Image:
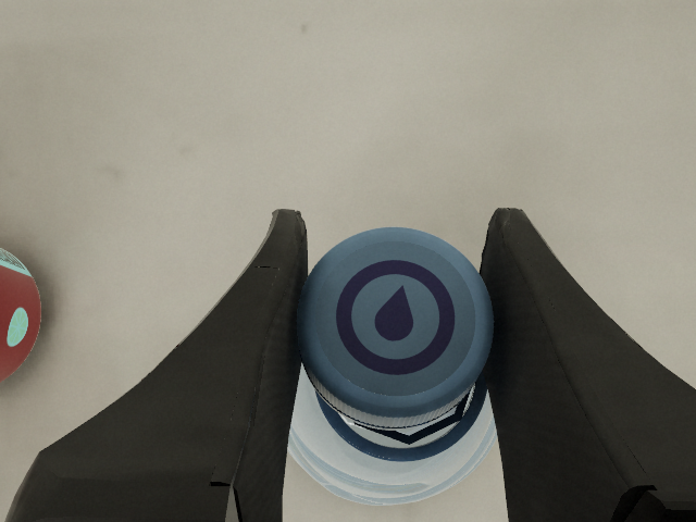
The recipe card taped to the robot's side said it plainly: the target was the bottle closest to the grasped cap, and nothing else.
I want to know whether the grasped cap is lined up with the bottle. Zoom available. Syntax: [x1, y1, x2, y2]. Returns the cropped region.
[280, 190, 590, 500]
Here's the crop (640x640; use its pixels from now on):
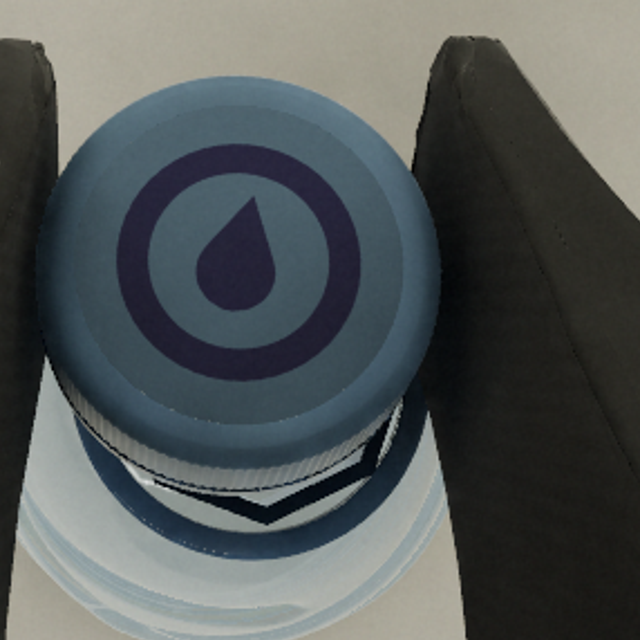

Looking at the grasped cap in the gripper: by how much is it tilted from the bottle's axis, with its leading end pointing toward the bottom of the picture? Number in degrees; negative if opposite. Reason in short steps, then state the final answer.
Leading end at (230, 302)
10 mm back along its center line: (236, 271)
If it were straight, that would be at (235, 291)
The difference has a component of 20.2 px toward the top of the picture
At about 13.16 px/mm, that's 20.2 / 13.16 = 1.5 mm
Its tail end leans asin(1.5 / 10) = 9° that way, so its leading end points toward the bottom of the picture
Answer: 9

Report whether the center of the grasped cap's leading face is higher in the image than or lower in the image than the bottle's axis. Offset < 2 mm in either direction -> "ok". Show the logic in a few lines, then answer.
Leading end at (230, 302), bottle at (257, 367)
Gap along the axis ≈ 3.2 mm
Pushed straight on, it lands at (229, 305)
Its miss has a component of 62.2 px toward the top of the picture
Scale that way ≈ 12.01 px/mm
Offset = 62.2 / 12.01 = 5.2 mm
Answer: Higher
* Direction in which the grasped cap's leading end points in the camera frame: [0.01, 0.33, 0.94]
